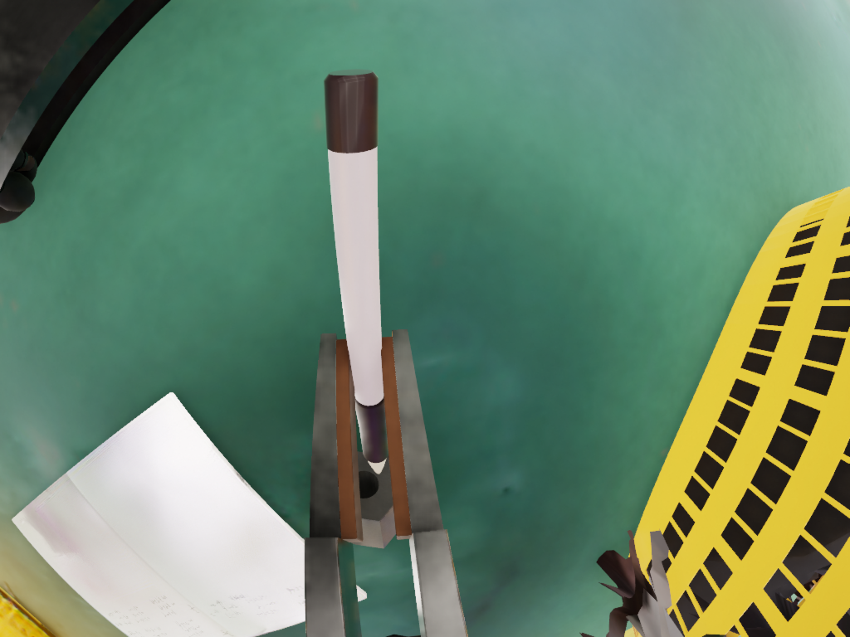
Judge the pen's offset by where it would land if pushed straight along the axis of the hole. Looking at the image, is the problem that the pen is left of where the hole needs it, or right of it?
It's right of it.
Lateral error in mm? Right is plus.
6.5 mm
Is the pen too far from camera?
Yes
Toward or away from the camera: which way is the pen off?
Away from the camera
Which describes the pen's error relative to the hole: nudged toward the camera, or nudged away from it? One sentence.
It's nudged away from the camera.
